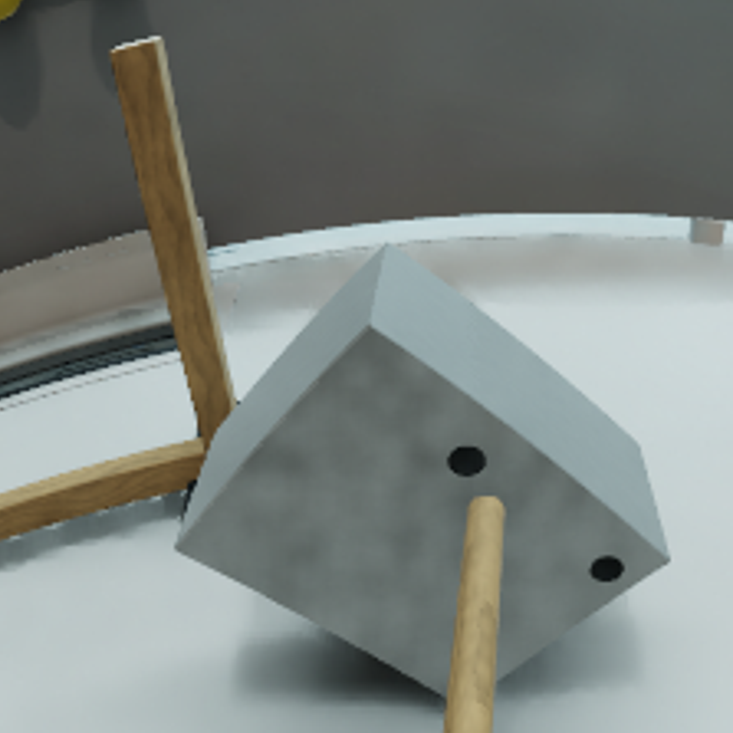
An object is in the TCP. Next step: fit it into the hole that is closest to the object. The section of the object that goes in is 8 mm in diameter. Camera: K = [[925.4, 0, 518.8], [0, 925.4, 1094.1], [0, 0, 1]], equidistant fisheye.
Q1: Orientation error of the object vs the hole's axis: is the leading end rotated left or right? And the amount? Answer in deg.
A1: right, 4 degrees
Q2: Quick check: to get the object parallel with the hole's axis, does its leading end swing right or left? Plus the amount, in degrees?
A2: left, 4 degrees
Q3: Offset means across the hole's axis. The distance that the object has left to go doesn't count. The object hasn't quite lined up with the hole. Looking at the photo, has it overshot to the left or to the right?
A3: It has overshot to the right.
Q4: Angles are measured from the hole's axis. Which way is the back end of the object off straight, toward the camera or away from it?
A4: Toward the camera, by 5°.
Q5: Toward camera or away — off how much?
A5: 2.6 mm away from the camera.
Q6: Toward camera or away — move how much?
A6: 2.6 mm toward the camera.
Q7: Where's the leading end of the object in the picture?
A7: (486,508)
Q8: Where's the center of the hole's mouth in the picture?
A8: (466,461)
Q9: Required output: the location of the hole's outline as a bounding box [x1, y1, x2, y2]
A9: [447, 445, 486, 476]
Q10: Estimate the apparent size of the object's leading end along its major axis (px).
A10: 37 px
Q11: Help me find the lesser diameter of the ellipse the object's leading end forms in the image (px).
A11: 30 px
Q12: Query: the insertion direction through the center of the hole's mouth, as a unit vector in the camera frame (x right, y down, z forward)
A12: [-0.05, -0.94, 0.34]
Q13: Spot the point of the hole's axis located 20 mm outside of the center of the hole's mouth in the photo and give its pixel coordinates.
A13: (467,506)
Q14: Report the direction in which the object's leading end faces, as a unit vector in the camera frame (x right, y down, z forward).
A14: [0.02, -0.91, 0.41]
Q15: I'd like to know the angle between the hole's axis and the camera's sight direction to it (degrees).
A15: 31 degrees
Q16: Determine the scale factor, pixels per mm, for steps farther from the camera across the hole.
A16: 3.5
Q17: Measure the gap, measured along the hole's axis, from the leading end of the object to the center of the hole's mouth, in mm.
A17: 17.2 mm
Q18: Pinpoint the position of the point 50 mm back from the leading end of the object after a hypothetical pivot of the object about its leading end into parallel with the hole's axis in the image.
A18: (492,656)
